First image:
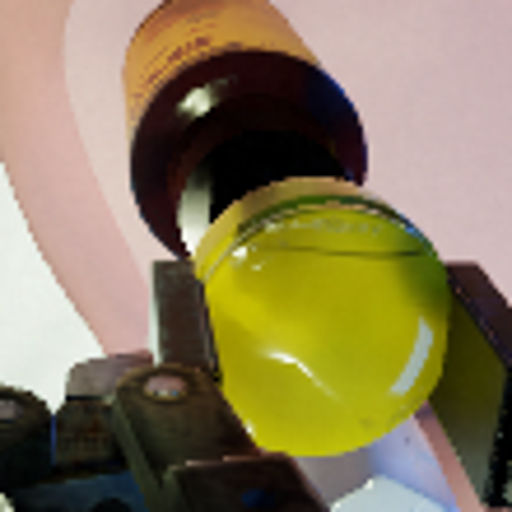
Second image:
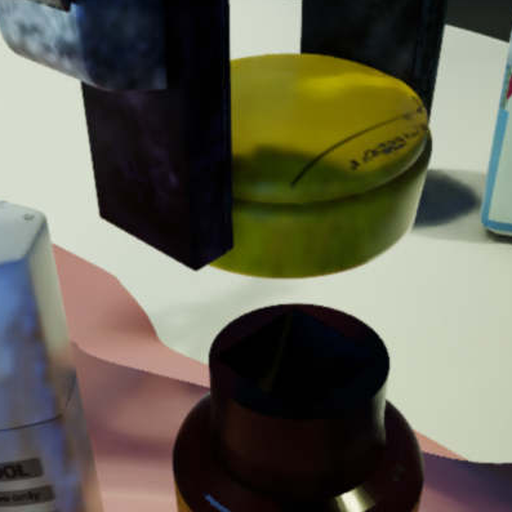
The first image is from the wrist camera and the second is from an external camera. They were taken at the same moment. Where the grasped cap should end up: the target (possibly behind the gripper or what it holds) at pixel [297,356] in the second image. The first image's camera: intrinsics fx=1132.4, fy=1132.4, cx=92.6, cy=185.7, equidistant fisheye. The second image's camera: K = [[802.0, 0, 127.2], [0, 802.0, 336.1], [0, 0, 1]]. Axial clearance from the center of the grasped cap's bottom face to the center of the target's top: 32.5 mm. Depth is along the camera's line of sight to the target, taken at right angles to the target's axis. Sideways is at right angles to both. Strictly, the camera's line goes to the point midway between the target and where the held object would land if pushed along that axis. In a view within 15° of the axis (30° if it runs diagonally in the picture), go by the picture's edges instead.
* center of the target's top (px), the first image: (267, 213)
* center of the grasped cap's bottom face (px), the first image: (307, 302)
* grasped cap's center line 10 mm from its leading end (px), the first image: (319, 327)
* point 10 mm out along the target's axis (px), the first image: (275, 233)
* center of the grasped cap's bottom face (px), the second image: (280, 197)
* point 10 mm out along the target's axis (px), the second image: (298, 312)
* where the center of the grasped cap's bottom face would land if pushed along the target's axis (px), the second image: (279, 356)
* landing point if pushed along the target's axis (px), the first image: (277, 225)
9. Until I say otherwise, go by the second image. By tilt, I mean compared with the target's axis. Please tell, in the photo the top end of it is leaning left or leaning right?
right
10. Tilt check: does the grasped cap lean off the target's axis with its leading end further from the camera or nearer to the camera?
further
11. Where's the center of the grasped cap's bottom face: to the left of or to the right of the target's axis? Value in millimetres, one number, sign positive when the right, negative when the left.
-3.1
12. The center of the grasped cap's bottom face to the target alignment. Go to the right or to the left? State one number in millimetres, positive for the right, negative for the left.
+3.1
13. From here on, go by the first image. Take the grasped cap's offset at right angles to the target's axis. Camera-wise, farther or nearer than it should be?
Farther
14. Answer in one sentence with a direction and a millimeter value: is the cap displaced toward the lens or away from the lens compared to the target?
It is displaced 3.0 mm away from the lens.
